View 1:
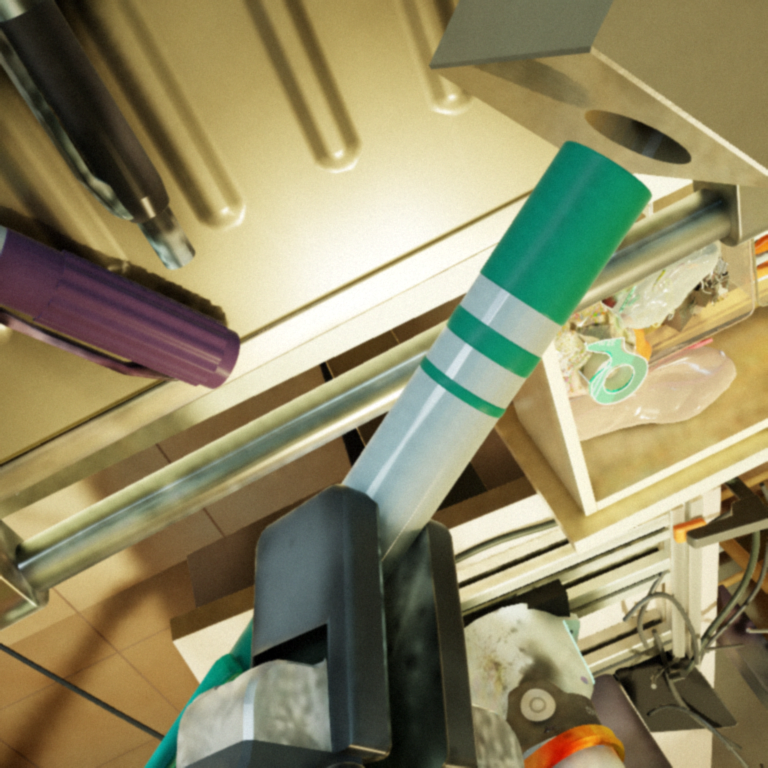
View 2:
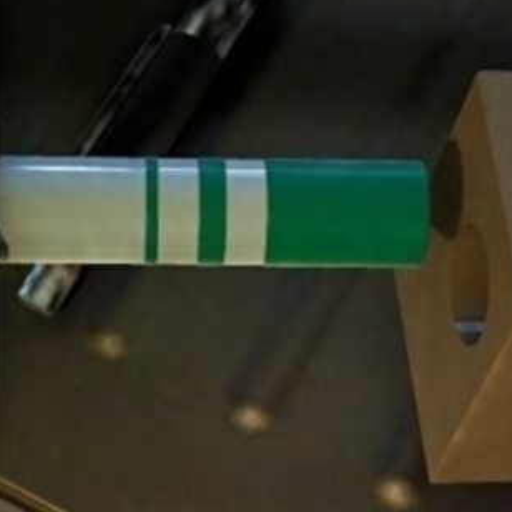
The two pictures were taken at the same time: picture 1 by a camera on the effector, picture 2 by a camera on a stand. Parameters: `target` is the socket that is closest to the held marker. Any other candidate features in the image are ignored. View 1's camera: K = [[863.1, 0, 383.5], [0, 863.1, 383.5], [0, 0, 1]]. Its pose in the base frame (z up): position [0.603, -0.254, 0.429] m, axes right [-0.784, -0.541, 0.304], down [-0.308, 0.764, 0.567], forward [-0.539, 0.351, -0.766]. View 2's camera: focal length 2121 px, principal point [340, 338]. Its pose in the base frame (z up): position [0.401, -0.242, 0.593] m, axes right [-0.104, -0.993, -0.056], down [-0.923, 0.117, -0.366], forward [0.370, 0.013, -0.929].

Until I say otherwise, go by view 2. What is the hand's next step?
Swing the held marker's tail end 8 degrees toward the viewer, pivoting on its leading end. Move the held marker 9.7 mm toward the bottom of the picture and 2.7 mm away from the viewer. Then push it straight in.
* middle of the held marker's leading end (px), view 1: [609, 168]
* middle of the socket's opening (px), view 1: [636, 137]
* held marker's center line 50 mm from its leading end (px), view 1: [415, 456]
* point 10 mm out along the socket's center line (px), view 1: [606, 199]
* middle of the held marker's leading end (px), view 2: [421, 214]
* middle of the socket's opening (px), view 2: [469, 284]
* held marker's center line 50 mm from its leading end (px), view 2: [53, 209]
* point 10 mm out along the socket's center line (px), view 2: [400, 285]
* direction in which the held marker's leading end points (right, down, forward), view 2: [0.99, 0.01, 0.11]
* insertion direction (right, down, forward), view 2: [0.97, -0.01, 0.25]
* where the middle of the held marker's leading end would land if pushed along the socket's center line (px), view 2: [475, 214]
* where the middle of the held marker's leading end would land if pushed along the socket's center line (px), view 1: [635, 116]
